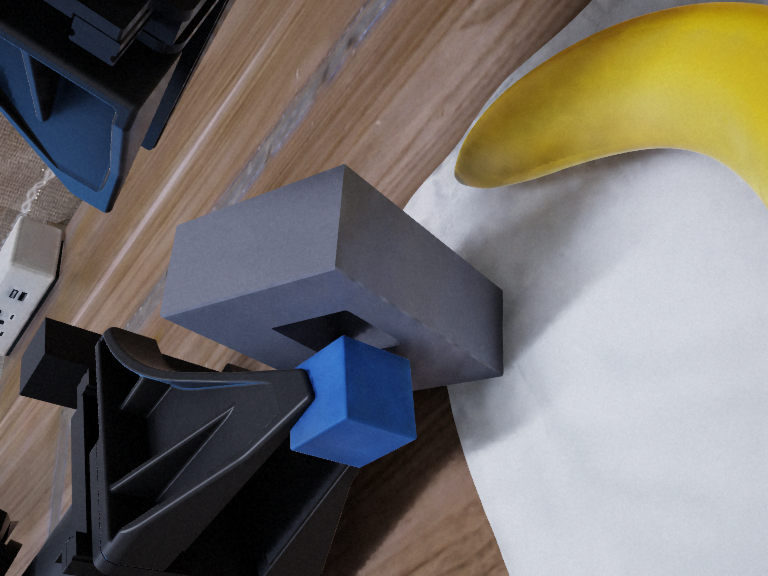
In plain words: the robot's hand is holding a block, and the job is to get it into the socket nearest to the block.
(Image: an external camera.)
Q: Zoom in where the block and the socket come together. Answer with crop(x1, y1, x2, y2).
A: crop(220, 190, 500, 470)
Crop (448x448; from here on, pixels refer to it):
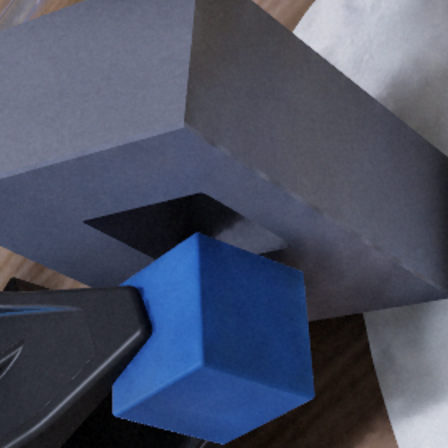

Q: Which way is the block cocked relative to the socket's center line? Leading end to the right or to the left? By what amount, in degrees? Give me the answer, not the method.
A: 6.2 degrees left

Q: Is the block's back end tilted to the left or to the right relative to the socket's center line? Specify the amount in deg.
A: 6.2 degrees right

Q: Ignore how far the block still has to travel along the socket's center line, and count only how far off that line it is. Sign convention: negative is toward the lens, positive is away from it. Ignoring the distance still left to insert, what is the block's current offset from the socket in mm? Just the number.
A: 8.2

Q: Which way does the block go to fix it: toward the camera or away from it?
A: Toward the camera, 8.2 mm.

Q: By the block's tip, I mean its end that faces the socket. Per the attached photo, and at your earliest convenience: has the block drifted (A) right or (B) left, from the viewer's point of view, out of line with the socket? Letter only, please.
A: A

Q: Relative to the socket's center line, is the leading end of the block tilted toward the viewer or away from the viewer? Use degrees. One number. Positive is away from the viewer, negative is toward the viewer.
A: 9.4

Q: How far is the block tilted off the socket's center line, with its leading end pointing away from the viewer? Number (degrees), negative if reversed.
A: 9.4

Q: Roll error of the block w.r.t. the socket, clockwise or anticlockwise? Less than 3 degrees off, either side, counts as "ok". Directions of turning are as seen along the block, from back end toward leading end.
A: Anticlockwise

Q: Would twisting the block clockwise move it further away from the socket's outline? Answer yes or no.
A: No
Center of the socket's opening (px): (189, 234)
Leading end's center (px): (208, 279)
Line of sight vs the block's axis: 61.2 degrees
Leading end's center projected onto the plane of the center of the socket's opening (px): (210, 251)
